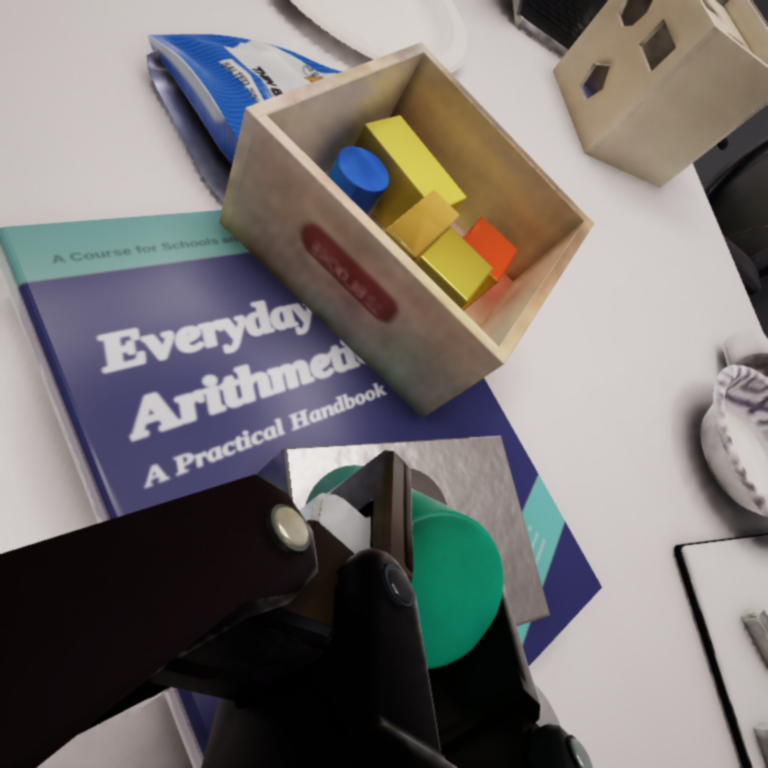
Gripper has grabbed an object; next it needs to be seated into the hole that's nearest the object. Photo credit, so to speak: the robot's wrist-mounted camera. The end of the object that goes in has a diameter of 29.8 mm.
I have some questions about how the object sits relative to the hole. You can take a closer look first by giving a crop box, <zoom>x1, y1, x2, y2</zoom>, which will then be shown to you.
<zoom>120, 190, 590, 660</zoom>
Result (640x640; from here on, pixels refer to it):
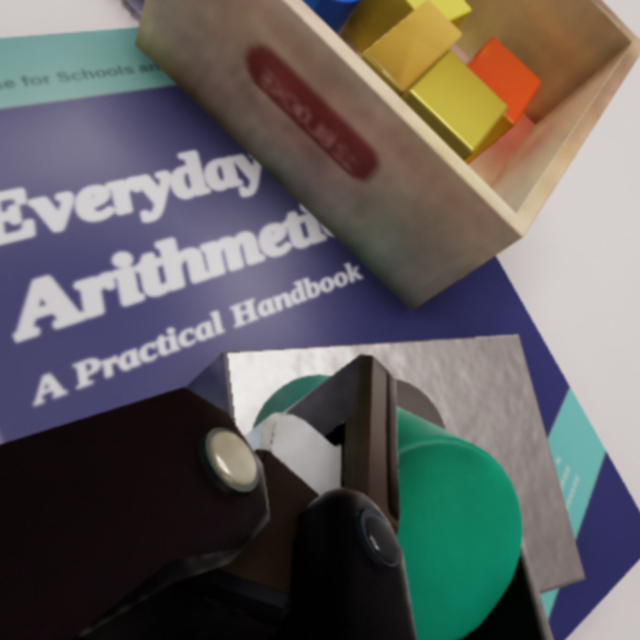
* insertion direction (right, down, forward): [-0.46, 0.38, 0.80]
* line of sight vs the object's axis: 21.2°
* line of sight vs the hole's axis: 32.1°
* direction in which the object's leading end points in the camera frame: [-0.34, 0.01, 0.94]
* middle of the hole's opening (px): [396, 440]

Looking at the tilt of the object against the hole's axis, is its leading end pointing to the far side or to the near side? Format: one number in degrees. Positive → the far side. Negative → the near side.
14.2
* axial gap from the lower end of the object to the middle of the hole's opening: 7.0 mm

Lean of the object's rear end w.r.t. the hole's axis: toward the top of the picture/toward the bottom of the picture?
down

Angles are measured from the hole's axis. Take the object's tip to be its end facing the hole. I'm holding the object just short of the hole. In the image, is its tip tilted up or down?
Up
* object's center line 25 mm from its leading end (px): [350, 472]
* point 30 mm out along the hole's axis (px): [466, 418]
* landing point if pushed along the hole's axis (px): [302, 444]

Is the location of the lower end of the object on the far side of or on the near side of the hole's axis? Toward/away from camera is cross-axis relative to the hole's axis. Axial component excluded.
near side
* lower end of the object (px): [314, 439]
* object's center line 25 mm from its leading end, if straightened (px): [366, 419]
